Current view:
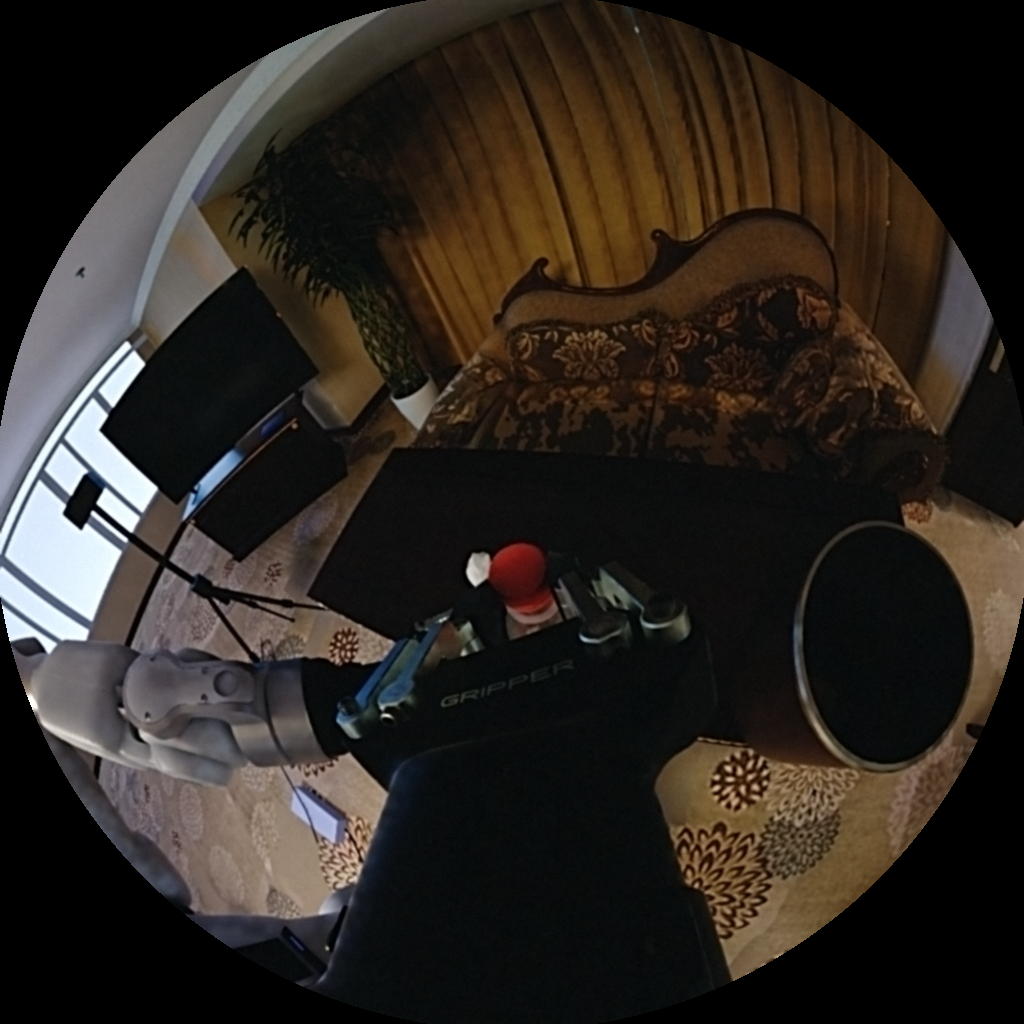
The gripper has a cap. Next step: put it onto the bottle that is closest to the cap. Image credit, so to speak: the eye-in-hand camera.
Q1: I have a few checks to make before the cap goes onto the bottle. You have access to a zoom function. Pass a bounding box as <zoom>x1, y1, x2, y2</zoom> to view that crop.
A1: <zoom>480, 540, 580, 640</zoom>
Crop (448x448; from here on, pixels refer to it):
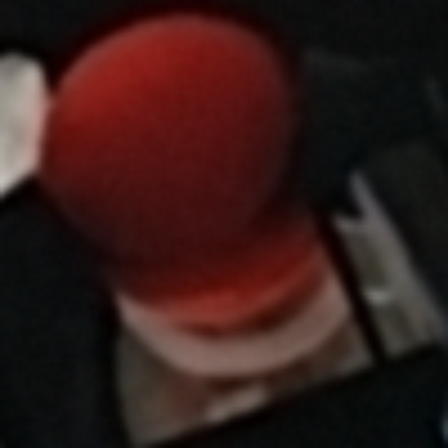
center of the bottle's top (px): (237, 243)
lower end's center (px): (208, 195)
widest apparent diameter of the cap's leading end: 269 px
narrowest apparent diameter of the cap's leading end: 239 px
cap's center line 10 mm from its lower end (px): (184, 161)
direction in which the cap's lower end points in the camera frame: [0.29, 0.53, 0.80]
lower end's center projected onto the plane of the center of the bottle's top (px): (239, 239)
